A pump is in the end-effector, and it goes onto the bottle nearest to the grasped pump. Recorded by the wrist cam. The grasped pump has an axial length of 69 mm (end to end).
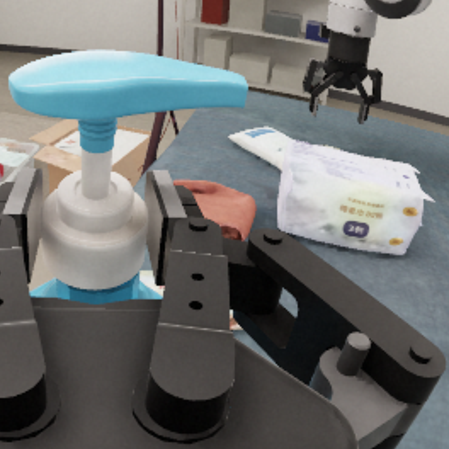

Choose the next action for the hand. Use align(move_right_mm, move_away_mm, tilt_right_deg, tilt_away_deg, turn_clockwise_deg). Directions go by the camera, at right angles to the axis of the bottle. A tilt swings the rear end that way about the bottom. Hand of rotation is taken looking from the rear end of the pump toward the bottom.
align(1.8, -0.6, -1, 8, 0)
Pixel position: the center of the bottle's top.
(98, 267)
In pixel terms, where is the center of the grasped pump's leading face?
(93, 251)
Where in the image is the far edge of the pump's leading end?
(93, 217)
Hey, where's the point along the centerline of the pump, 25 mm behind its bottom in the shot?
(95, 193)
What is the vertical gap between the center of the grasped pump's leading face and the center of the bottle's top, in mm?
6.9
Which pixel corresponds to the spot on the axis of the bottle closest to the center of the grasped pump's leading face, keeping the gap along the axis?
(98, 252)
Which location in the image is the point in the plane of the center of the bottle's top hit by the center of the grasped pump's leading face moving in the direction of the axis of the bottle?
(93, 266)
